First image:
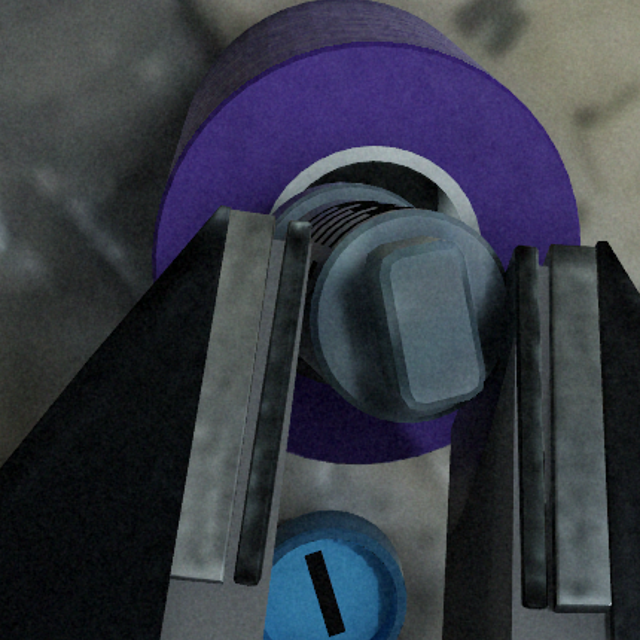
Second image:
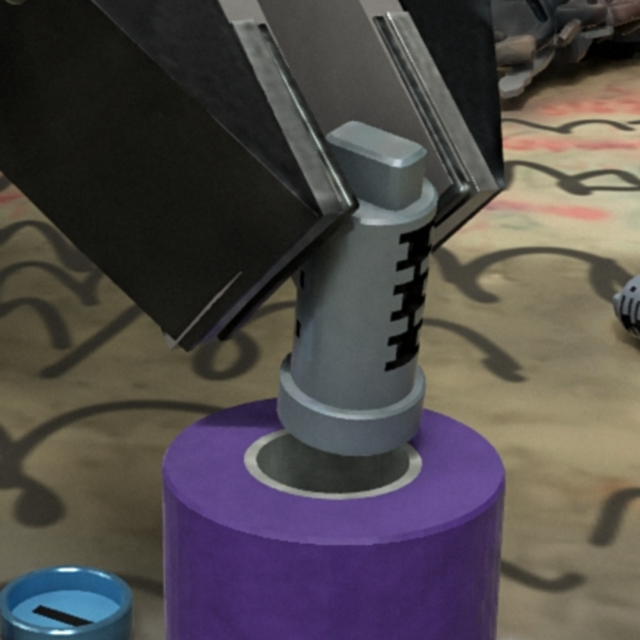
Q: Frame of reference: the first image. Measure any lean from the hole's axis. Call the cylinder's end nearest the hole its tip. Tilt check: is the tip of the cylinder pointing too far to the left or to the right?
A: left

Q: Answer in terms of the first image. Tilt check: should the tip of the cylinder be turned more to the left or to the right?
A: right

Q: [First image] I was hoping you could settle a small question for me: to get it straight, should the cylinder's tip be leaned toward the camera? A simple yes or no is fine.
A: Yes

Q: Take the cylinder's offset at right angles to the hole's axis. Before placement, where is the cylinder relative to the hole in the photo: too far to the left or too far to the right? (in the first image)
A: It's too far to the left.

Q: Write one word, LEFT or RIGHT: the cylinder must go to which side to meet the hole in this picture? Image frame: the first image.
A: RIGHT
